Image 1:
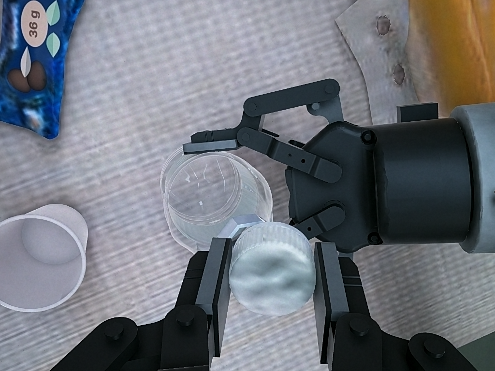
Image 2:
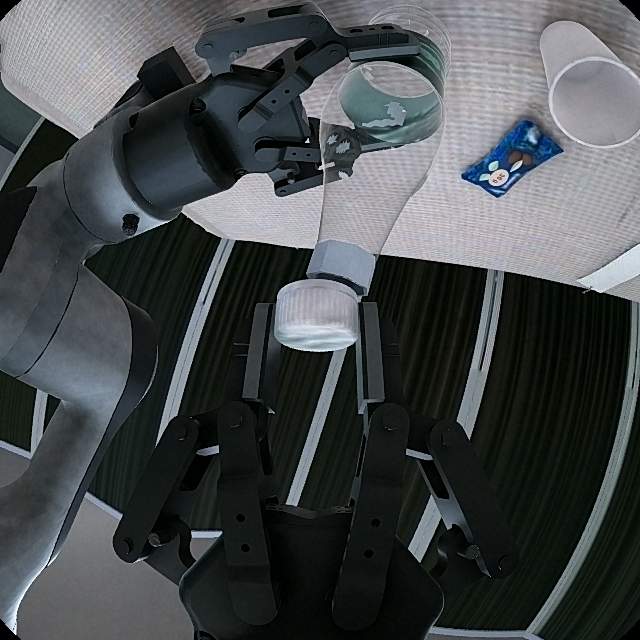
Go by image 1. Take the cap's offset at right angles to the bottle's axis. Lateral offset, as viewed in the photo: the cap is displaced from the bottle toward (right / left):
Right
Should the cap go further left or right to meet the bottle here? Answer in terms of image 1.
left
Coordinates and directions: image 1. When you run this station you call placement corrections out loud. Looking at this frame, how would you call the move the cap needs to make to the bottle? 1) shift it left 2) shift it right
1
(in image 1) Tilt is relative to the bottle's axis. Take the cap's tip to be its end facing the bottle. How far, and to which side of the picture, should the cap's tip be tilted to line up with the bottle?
16° to the left
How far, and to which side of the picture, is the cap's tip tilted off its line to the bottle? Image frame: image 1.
16° to the right
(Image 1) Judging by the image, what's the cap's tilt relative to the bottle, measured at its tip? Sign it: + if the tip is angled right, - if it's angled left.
16°
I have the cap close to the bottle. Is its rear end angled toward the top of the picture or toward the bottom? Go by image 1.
Bottom
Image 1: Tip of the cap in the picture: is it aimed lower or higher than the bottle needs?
higher
